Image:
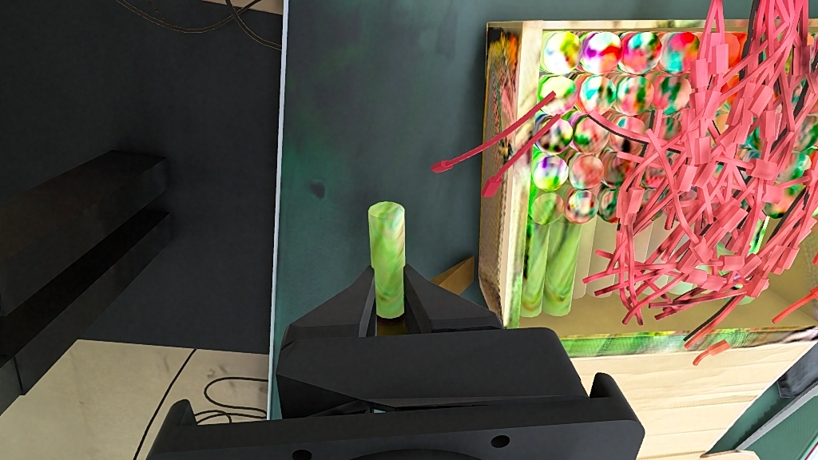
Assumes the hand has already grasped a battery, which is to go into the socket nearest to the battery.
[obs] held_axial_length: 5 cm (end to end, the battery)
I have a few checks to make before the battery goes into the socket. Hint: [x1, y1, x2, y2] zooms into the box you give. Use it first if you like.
[280, 180, 460, 360]
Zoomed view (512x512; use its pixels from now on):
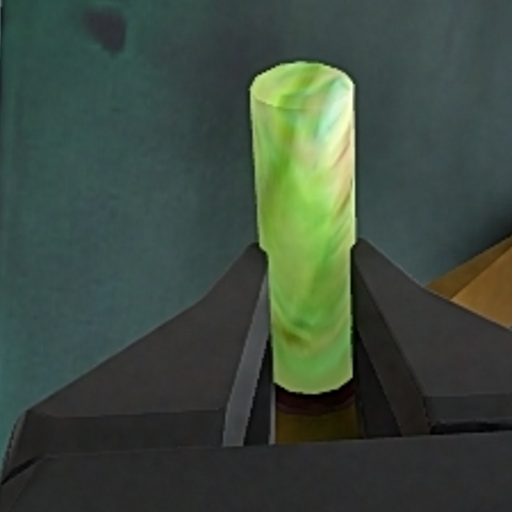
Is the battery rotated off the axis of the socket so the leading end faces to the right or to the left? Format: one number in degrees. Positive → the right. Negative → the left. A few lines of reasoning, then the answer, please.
Leading end at (312, 369)
50 mm back along its center line: (301, 79)
If it were straight, that would be at (291, 69)
The difference has a component of 8.9 px to the right
At about 7.34 px/mm, that's 8.9 / 7.34 = 1.2 mm
Its tail end leans asin(1.2 / 50) = 1° that way, so its leading end points to the left
So: -1
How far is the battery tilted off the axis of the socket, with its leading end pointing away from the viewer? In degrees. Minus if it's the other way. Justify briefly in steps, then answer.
Leading end at (312, 369)
50 mm back along its center line: (301, 79)
If it were straight, that would be at (291, 69)
The difference has a component of 9.7 px toward the viewer
At about 2.68 px/mm, that's 9.7 / 2.68 = 3.6 mm
Its tail end leans asin(3.6 / 50) = 4° that way, so its leading end points away from the viewer
So: +4
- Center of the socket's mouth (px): (313, 380)
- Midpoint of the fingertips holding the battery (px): (308, 277)
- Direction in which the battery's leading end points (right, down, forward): [0.01, 0.88, 0.48]
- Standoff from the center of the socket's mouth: 1.9 mm
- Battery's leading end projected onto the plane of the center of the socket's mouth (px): (313, 379)
